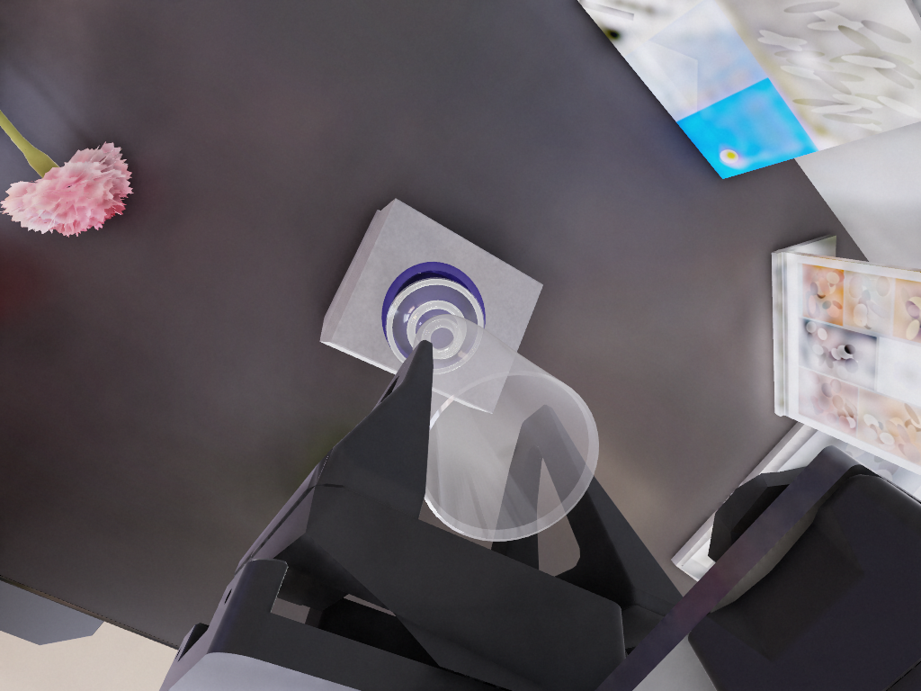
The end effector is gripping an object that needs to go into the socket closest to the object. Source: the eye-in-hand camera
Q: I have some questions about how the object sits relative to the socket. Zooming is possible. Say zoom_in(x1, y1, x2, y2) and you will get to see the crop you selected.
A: zoom_in(180, 0, 730, 550)
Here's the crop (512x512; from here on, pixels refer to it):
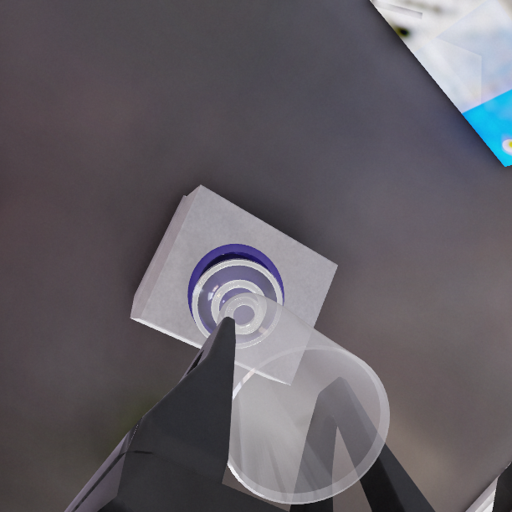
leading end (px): (237, 304)
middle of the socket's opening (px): (238, 295)
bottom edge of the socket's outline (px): (241, 339)
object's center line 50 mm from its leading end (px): (251, 328)
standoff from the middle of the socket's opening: 17.7 mm
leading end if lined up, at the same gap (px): (249, 294)
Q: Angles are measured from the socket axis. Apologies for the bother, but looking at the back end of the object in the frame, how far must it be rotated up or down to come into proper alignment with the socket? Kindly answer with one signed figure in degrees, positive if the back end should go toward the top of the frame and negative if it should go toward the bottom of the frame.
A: +13°
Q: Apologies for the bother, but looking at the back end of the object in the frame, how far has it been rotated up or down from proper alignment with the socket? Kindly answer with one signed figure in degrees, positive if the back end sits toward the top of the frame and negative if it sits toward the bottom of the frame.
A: -13°
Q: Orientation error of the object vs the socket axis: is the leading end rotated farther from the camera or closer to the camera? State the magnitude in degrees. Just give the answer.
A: farther, 14 degrees
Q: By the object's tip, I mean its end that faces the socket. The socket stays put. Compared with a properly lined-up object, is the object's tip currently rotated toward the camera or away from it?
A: The tip is rotated 14° away from the camera.
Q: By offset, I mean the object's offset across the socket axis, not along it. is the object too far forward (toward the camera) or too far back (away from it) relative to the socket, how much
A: too far forward, 7.6 mm
